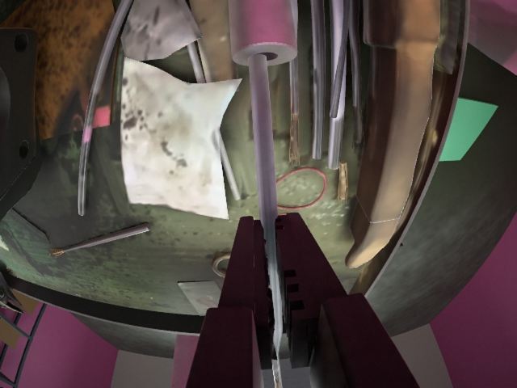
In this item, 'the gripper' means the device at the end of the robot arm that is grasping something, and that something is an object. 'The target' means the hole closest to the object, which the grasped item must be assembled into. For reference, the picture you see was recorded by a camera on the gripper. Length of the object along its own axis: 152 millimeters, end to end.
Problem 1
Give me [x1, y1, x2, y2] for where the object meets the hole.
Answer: [210, 20, 330, 140]
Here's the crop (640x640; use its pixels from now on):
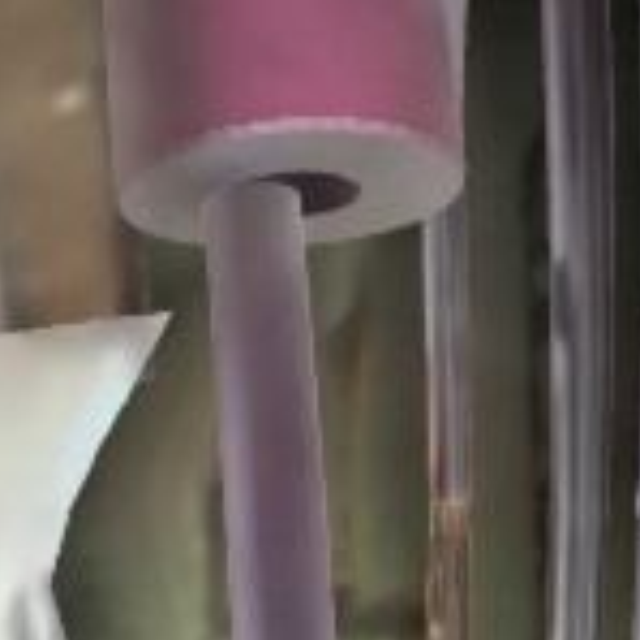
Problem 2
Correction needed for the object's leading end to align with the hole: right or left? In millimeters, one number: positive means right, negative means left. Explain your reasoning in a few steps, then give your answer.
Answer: Leading end at [251, 199], hole at [291, 195]
Gap along the axis ≈ 0.8 mm
Pushed straight in, it lands at [249, 184]
Its miss has a component of 40.4 px left
Scale that way ≈ 19.76 px/mm
Offset = 40.4 / 19.76 = 2.0 mm
So: 2.0
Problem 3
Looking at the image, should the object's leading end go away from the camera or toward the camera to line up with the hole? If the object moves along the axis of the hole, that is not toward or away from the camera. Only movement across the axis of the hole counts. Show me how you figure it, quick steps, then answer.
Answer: Leading end at [251, 199], hole at [291, 195]
Gap along the axis ≈ 0.8 mm
Pushed straight in, it lands at [249, 184]
Its miss has a component of 14.1 px toward the camera
Scale that way ≈ 6.56 px/mm
Offset = 14.1 / 6.56 = 2.1 mm
So: away
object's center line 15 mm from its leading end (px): [275, 484]
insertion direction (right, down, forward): [-0.08, -0.97, -0.24]
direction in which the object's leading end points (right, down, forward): [-0.08, -0.97, -0.22]
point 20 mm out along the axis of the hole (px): [322, 569]
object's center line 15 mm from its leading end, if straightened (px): [274, 485]
